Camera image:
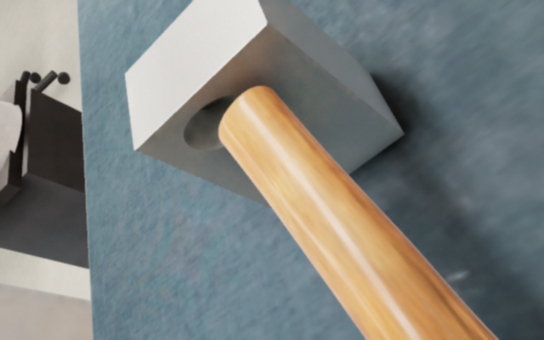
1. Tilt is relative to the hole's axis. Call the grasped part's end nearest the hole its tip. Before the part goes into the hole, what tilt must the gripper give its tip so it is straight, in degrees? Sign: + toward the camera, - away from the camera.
+6°

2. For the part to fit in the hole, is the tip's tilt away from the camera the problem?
Yes

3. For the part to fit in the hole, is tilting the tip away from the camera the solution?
No

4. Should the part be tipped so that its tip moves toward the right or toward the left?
Its tip should move toward the right.

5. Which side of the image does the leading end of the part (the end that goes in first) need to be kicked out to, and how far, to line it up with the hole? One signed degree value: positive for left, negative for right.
-15°

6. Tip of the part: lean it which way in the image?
Right

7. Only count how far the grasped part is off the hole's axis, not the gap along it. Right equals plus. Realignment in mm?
-11.1 mm

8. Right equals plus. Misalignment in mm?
11.1 mm

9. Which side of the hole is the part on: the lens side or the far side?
the lens side
